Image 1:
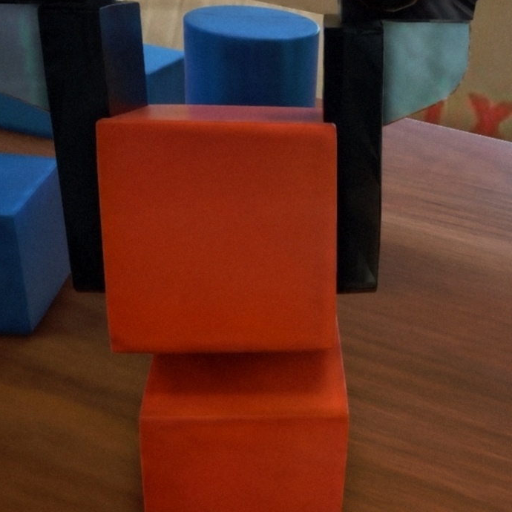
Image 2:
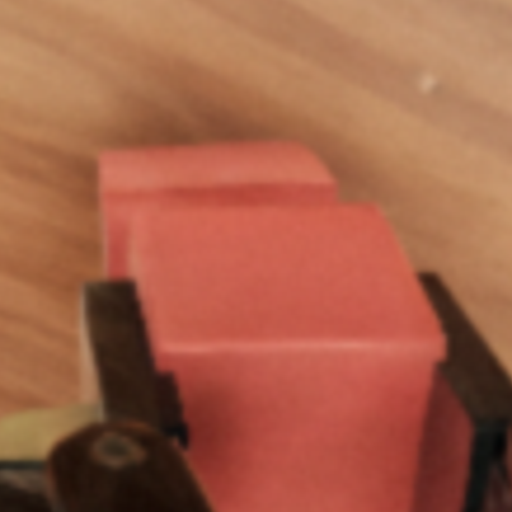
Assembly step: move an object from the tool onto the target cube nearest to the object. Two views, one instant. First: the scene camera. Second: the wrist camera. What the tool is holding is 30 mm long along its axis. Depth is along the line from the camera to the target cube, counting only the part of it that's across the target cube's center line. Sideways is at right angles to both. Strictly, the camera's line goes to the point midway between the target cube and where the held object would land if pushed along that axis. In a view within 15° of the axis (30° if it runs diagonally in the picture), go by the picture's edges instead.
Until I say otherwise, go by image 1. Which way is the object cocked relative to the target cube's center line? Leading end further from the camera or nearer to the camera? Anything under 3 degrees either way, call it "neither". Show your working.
If it were straight, the object would be seen about 55° from end-on
It's seen about 71° from end-on
Its tail end leans 71 - 55 = 16° further from the camera, so its leading end points nearer to the camera
Answer: nearer

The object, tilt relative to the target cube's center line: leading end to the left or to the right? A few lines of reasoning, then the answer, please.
Leading end at [237, 317]
30 mm back along its center line: [231, 114]
If it were straight, that would be at [238, 128]
The difference has a component of 7.7 px to the left
At about 7.63 px/mm, that's 7.7 / 7.63 = 1.0 mm
Its tail end leans asin(1.0 / 30) = 2° that way, so its leading end points to the right
Answer: right

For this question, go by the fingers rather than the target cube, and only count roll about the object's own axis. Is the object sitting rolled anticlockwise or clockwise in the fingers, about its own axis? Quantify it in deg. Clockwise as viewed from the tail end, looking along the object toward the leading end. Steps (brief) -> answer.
Across its leading end, its midline runs from [135, 318] to [335, 316]
Square in the fingers, that would run from [135, 318] to [335, 316]
So it's rolled about 0°
Answer: 0 degrees

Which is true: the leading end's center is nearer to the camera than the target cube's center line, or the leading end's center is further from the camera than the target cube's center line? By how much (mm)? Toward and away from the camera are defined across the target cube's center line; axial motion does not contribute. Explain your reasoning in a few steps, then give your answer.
Image 1: leading end at [237, 317], target cube at [249, 351]
Image 2: leading end at [247, 311], target cube at [226, 303]
Let g be the gap along the axis, d the offset away from image 1's camera, and s the offset to the right in image 1
s ≈ -1.9 mm
In image 1 it looks 5.1 mm out along the axis: 0.8 g + 0.61 d + 0.01 s = 5.1
In image 2 it looks 1.8 mm out along the axis: 0.28 g + 0.92 d - 0.28 s = 1.8
Solving: g = 7.0 mm, d = -0.7 mm
Answer: nearer, 0.7 mm

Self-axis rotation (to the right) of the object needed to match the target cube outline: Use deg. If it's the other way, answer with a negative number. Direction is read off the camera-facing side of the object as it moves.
+4

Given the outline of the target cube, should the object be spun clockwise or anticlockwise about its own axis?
anticlockwise

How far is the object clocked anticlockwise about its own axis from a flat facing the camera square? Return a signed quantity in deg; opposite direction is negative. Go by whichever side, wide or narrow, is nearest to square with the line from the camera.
-7
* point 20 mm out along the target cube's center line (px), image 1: [251, 238]
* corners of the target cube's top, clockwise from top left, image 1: [164, 297], [336, 299], [351, 415], [136, 419]
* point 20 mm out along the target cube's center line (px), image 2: [244, 349]
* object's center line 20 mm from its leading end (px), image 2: [276, 405]
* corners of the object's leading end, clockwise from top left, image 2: [129, 204], [378, 200], [353, 406], [121, 414]
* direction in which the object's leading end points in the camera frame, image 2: [0.00, -0.43, 0.90]
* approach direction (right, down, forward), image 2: [0.07, -0.18, 0.98]
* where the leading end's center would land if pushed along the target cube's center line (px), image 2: [241, 296]
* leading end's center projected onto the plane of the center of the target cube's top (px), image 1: [237, 354]

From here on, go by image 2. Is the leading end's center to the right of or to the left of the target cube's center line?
right

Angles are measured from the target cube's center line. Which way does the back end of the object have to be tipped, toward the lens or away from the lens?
Toward the lens

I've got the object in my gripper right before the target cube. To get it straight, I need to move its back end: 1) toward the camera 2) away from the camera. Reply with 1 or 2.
1
